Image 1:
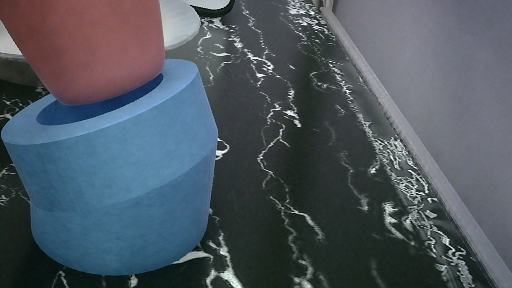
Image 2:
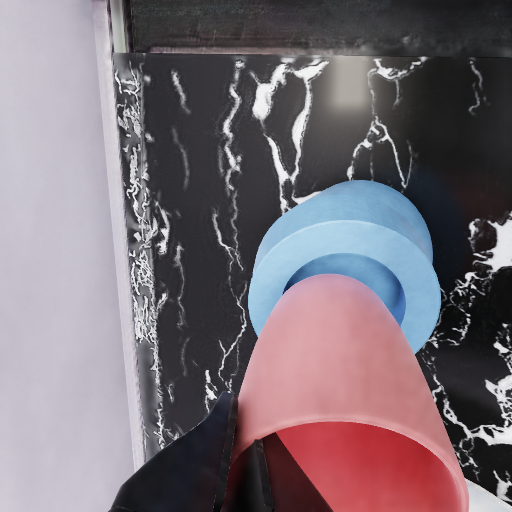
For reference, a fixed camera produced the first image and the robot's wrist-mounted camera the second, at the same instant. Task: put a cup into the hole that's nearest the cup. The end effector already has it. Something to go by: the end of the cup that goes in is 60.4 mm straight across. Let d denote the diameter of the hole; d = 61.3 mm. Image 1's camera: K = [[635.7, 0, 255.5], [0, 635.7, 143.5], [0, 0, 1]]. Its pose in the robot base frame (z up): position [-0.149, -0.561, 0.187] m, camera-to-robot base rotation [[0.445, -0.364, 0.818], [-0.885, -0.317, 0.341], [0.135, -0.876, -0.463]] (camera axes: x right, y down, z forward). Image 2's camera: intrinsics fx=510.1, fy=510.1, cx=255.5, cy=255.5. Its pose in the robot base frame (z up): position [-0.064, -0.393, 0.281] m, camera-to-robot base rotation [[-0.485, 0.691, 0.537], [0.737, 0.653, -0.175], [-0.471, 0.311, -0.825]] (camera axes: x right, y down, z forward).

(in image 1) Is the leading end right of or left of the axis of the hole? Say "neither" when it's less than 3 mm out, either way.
Right
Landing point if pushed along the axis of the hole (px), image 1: (114, 89)
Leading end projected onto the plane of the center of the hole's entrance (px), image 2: (328, 313)
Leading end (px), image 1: (113, 85)
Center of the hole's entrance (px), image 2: (342, 307)
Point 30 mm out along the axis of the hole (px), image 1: (76, 35)

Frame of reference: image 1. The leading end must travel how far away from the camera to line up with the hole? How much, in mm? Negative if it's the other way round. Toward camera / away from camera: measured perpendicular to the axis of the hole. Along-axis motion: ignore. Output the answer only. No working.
-2
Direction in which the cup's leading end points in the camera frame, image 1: [0.26, 0.88, 0.38]
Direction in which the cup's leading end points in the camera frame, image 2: [0.10, -0.46, 0.88]
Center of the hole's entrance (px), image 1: (100, 96)
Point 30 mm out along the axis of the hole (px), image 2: (345, 344)

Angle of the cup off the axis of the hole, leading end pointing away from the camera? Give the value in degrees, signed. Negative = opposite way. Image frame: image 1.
0.0
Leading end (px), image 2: (328, 316)
